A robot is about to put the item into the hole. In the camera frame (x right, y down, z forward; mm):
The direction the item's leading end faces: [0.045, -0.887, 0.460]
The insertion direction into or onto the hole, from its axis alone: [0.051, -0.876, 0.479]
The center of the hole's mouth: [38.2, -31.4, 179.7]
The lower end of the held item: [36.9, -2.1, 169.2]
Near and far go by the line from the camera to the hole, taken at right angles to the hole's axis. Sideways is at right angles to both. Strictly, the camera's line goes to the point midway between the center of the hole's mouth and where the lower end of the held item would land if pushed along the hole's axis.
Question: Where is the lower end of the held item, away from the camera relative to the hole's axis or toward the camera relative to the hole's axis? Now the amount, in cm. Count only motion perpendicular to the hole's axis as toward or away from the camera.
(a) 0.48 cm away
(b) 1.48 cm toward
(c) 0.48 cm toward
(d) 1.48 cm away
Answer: a

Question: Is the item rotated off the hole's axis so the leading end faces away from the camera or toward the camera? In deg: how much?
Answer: Toward, 1°

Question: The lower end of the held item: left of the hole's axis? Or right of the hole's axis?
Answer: Left
